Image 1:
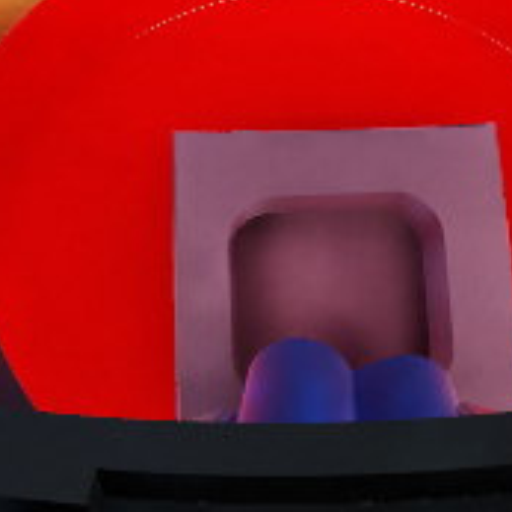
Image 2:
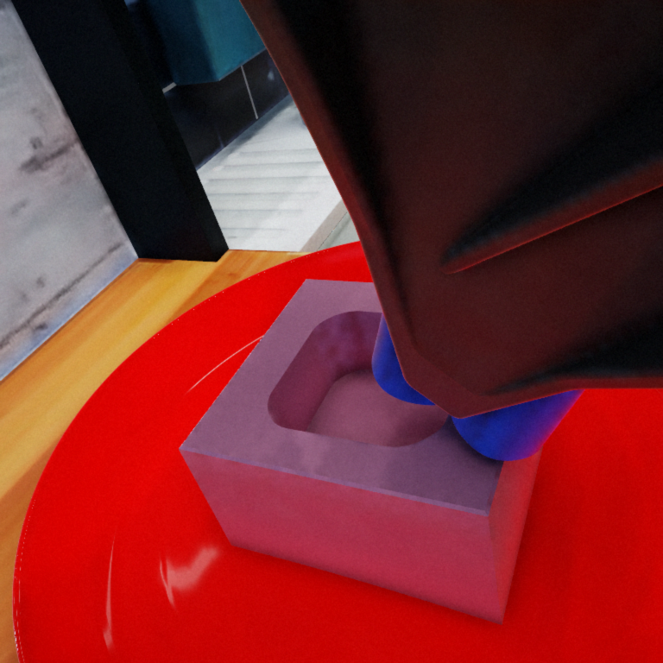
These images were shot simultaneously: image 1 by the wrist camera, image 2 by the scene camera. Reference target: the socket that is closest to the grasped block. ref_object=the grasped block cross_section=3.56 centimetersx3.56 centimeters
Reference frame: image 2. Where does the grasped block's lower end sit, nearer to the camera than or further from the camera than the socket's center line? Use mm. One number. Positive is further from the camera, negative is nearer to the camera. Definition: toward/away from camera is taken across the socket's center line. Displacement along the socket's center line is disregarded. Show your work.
Leading end at (479, 361), socket at (371, 369)
Gap along the axis ≈ 8.9 mm
Pushed straight in, it lands at (482, 393)
Its miss has a component of 42.3 px nearer to the camera
Scale that way ≈ 3.15 px/mm
Offset = 42.3 / 3.15 = 13.4 mm
Answer: -13.4
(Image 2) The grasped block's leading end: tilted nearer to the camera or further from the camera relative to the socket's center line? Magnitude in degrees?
17 deg further
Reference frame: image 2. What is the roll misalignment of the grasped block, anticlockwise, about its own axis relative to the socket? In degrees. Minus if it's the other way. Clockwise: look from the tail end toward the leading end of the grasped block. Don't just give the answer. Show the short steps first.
Across its leading end, its midline runs from (402, 315) to (562, 410)
Matched to the socket, that would run from (394, 328) to (568, 395)
So it's rolled about 13° clockwise
Answer: -13
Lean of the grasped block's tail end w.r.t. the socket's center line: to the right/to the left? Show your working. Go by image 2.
Leading end at (479, 361)
10 mm back along its center line: (493, 330)
If it were straight, that would be at (474, 321)
The difference has a component of 15.9 px to the right
At about 5.53 px/mm, that's 15.9 / 5.53 = 2.9 mm
Its tail end leans asin(2.9 / 10) = 17° that way, so its leading end points to the left
Answer: Right
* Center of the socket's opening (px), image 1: (341, 298)
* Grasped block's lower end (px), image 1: (340, 435)
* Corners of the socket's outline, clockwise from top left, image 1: (227, 196), (439, 188), (458, 395), (234, 409)
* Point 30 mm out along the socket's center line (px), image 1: (367, 283)
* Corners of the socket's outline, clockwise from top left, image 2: (327, 308), (484, 320), (433, 454), (251, 421)
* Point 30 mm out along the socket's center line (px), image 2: (343, 257)
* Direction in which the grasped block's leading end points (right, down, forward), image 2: [-0.08, 0.60, 0.80]
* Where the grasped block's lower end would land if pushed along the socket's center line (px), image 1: (334, 432)
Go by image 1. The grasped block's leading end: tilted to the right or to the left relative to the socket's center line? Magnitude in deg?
6 deg right
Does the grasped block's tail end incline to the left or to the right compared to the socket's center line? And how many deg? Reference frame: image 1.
6 deg left
